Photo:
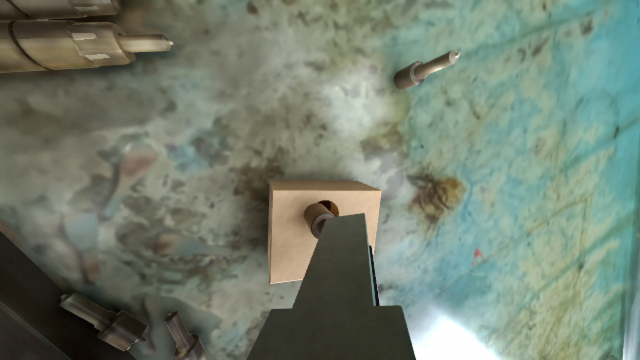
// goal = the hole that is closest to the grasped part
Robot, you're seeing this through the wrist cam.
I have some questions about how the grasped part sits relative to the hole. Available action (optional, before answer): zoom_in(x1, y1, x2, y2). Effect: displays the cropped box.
zoom_in(270, 170, 370, 270)
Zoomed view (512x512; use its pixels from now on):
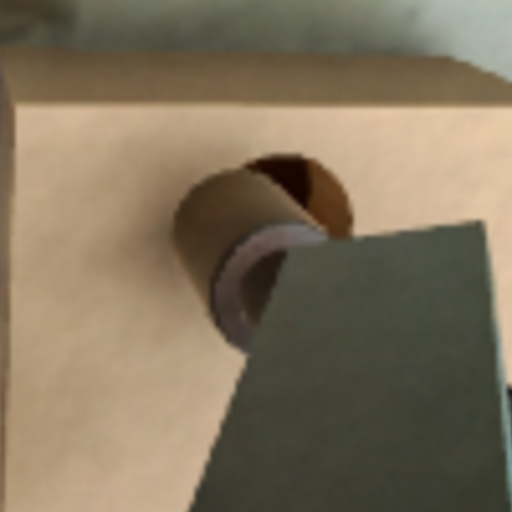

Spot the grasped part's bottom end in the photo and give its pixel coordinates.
(231, 229)

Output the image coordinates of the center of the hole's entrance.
(277, 232)

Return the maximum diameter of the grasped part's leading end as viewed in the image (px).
127 px

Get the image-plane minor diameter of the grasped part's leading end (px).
113 px

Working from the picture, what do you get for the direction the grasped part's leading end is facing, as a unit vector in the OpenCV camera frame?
[-0.29, -0.17, 0.94]

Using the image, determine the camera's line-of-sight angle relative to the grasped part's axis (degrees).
26°

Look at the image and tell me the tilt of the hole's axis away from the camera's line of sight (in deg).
27°

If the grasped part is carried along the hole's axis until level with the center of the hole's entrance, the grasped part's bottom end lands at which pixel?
(231, 228)

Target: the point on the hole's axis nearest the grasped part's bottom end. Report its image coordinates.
(277, 233)
